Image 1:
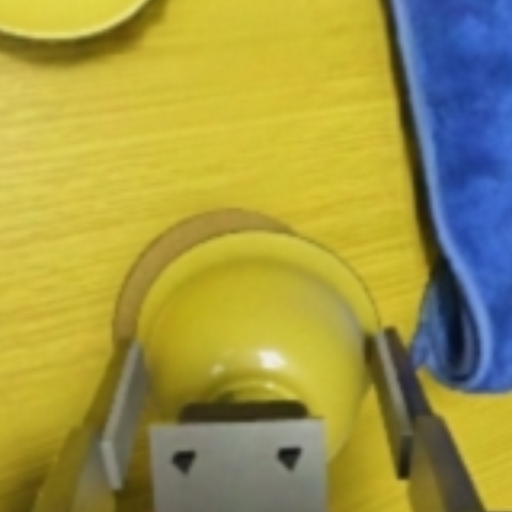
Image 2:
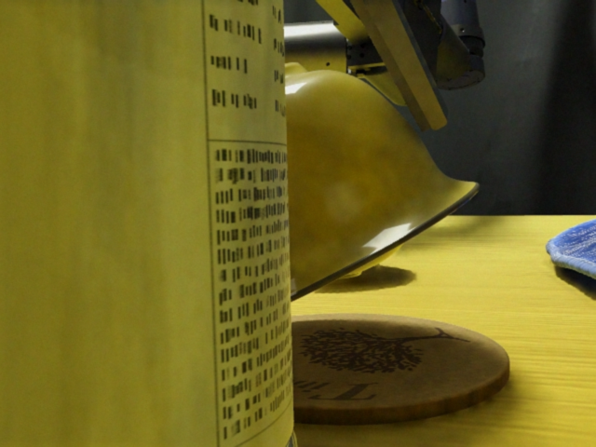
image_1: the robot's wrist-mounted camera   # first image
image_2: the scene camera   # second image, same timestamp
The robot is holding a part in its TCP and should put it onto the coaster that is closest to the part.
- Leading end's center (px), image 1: [257, 347]
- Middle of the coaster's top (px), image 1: [231, 327]
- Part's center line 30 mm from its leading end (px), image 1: [256, 388]
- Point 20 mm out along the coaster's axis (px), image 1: [251, 341]
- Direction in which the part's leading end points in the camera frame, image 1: [0.02, -0.40, 0.92]
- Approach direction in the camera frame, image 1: [-0.42, -0.25, 0.88]
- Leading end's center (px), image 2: [338, 258]
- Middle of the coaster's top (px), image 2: [343, 348]
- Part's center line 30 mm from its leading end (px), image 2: [291, 168]
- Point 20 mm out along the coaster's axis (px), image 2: [342, 282]
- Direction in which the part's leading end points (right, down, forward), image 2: [0.46, 0.89, 0.02]
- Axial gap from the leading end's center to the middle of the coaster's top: 27.2 mm
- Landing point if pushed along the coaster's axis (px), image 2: [340, 348]
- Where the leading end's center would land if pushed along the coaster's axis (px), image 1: [229, 328]
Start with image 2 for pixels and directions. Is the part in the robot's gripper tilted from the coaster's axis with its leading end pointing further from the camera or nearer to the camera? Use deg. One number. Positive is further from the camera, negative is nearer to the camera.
-2
